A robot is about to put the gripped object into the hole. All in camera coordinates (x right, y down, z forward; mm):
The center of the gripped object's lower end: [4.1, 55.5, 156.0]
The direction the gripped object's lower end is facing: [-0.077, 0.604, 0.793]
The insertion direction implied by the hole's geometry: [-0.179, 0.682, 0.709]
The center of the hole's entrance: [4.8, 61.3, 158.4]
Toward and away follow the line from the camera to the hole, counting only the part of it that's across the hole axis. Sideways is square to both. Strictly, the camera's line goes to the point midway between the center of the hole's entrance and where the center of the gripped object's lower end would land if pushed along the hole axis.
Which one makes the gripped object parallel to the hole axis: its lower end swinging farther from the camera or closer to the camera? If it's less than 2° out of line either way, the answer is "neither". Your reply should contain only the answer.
closer

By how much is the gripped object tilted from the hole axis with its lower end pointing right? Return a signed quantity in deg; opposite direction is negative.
2

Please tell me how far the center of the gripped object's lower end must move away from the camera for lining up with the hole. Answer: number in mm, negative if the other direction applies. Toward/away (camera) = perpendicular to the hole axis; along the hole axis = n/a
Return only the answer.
-2

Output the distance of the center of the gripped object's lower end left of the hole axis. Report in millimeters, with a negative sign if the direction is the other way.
3
